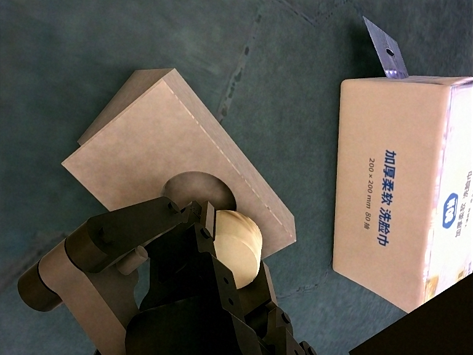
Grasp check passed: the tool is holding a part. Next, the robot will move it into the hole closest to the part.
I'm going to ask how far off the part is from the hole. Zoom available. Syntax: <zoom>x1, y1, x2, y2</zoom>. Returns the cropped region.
<zoom>80, 120, 310, 350</zoom>
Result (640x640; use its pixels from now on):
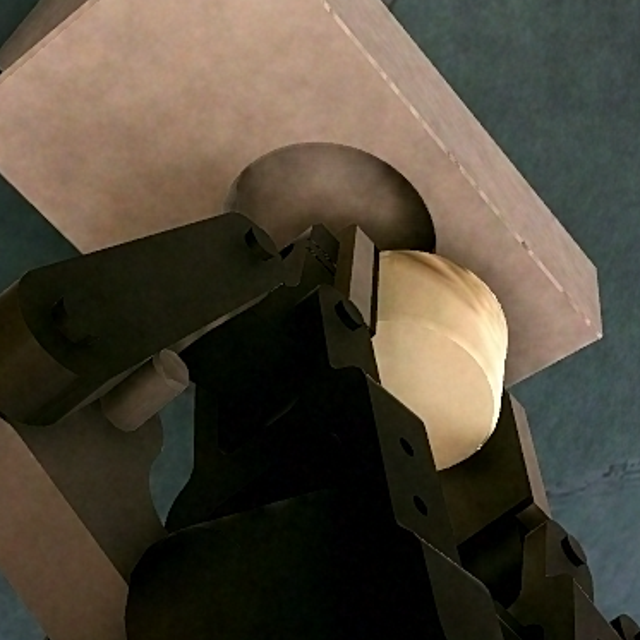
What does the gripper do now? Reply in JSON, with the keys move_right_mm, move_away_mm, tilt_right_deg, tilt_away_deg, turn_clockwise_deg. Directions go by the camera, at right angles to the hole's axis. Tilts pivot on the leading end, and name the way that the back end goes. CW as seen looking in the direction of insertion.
{"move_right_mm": -20.1, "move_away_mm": -13.9, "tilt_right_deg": 1, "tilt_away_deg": -1, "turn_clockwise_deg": 0}
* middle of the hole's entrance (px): (327, 240)
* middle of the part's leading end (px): (409, 332)
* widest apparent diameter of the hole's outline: 220 px
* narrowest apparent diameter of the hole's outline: 183 px
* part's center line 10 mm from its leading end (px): (402, 365)
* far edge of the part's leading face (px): (388, 404)
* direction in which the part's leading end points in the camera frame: [0.11, -0.46, 0.88]
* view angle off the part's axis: 38°
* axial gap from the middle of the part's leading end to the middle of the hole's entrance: 3 mm
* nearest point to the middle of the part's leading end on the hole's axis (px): (324, 249)
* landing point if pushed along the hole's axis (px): (411, 323)
